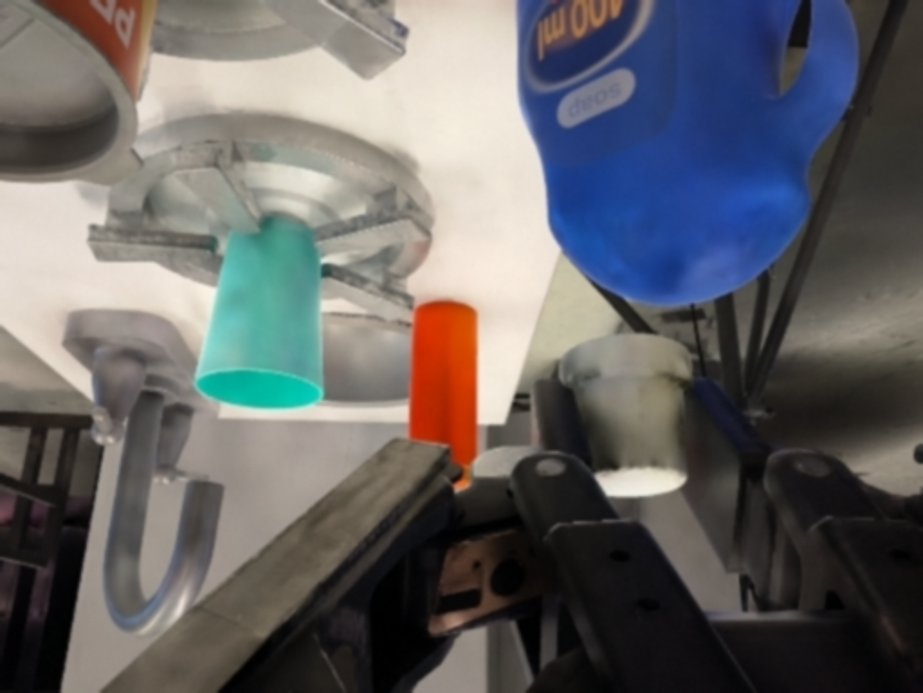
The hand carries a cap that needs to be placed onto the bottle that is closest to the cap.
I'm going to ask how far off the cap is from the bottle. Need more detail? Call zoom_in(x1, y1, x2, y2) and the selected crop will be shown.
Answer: zoom_in(360, 190, 730, 560)
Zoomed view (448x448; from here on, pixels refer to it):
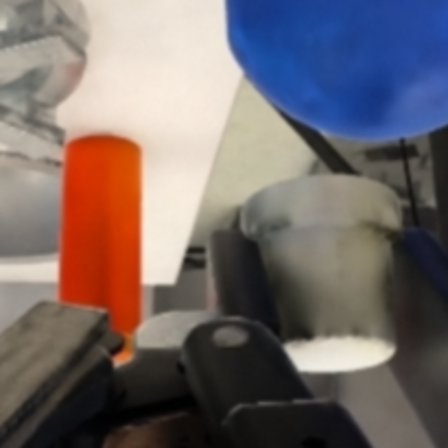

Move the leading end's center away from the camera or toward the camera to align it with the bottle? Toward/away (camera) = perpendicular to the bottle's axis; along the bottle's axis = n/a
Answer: Away

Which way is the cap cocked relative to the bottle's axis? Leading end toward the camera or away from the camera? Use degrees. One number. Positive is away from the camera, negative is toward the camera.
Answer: 4

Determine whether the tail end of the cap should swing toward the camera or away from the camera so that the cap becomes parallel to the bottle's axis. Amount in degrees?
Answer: 4° away

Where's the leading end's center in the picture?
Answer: (318, 207)

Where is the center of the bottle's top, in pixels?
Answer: (401, 126)

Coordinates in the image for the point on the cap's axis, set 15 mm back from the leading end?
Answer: (326, 295)

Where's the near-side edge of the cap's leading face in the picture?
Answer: (312, 173)

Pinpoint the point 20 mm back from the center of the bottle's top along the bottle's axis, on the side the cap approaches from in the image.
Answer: (412, 237)

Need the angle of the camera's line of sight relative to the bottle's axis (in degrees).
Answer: 66

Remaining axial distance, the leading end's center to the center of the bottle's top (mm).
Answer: 15.9 mm

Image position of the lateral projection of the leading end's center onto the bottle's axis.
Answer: (410, 213)

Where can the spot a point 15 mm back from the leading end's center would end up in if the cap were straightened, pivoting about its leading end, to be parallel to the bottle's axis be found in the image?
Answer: (324, 297)

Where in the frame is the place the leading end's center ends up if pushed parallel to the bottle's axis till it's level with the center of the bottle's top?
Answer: (313, 119)
